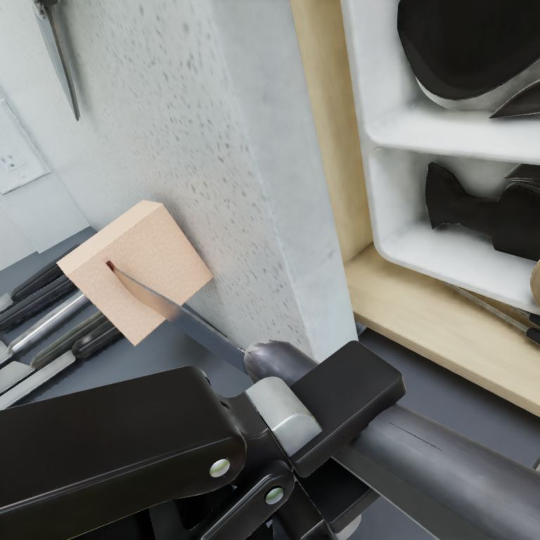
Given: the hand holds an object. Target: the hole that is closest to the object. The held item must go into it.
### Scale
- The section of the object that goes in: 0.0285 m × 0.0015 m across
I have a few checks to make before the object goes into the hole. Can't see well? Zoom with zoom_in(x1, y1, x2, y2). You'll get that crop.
zoom_in(60, 230, 190, 360)
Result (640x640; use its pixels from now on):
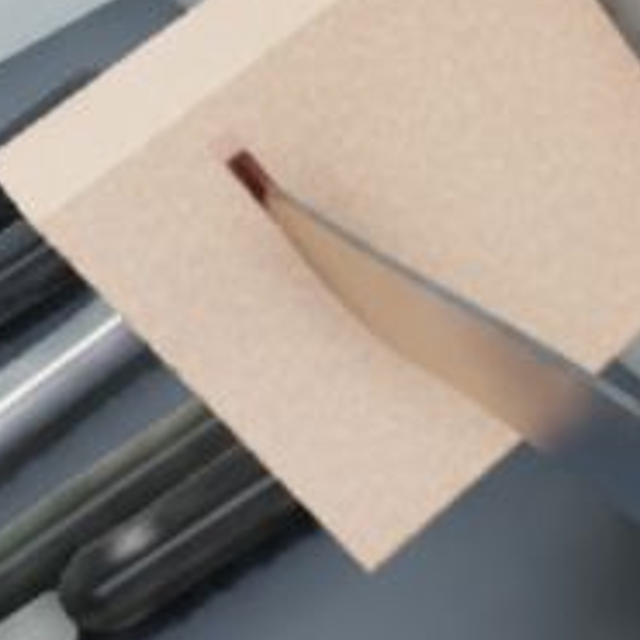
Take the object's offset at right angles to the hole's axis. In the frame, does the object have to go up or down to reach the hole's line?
It has to go up in the frame.
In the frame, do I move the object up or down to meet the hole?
up
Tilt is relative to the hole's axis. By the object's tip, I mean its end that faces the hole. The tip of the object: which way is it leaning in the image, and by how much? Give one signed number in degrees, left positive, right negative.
4°
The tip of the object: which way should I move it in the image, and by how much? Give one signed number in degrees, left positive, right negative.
-4°
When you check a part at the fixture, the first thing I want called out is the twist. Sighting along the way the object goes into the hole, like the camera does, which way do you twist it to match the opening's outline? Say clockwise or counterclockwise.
counterclockwise
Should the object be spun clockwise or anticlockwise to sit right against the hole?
anticlockwise
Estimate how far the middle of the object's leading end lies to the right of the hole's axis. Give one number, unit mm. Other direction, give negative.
-1.0
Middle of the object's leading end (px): (298, 245)
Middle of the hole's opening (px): (304, 236)
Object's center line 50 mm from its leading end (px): (437, 335)
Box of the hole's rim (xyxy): [223, 147, 380, 320]
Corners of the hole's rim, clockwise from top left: (223, 163), (244, 147), (380, 304), (361, 320)
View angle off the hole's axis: 20°
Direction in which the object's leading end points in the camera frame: [-0.63, -0.20, 0.75]
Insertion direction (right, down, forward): [-0.58, -0.20, 0.79]
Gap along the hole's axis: 0.3 mm
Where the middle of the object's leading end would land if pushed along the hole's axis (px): (297, 245)
